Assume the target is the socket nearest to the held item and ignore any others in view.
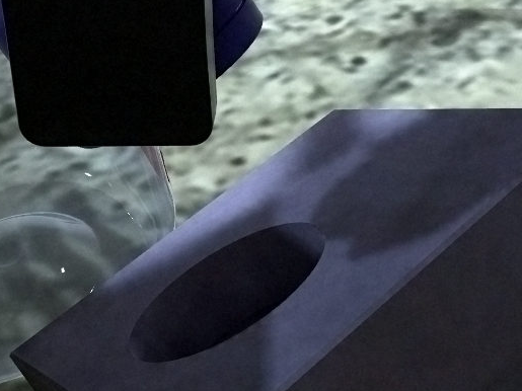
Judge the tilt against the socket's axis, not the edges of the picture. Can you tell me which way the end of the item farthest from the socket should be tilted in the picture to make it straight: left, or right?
Right
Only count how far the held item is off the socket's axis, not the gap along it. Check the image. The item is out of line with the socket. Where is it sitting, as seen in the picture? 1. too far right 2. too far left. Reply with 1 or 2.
1
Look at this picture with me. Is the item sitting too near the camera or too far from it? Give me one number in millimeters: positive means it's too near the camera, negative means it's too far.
+6.9 mm
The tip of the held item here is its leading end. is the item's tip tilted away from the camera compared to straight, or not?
yes
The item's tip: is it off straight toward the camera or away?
Away, by 3°.
